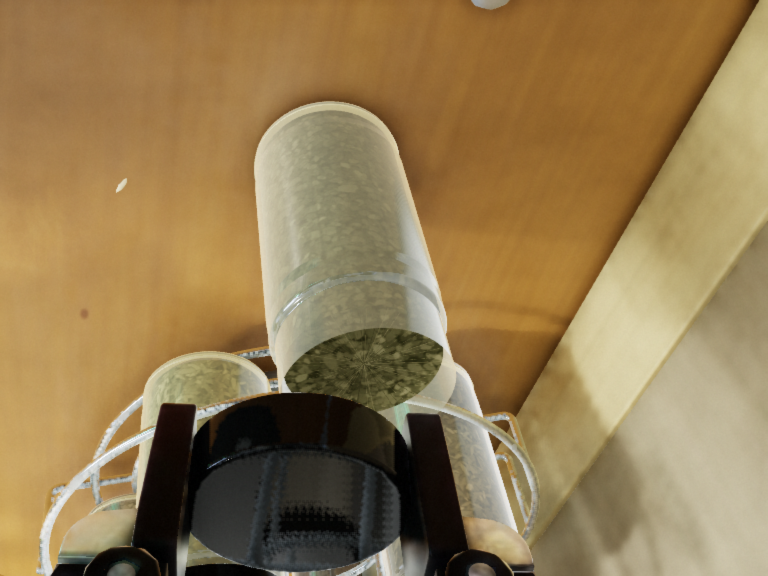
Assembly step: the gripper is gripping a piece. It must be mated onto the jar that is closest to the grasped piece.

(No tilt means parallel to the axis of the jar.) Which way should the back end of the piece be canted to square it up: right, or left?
It should be canted right.
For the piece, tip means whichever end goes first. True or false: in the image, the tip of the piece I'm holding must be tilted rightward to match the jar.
False
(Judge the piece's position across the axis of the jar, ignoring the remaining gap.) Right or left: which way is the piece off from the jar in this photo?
It's off to the left.
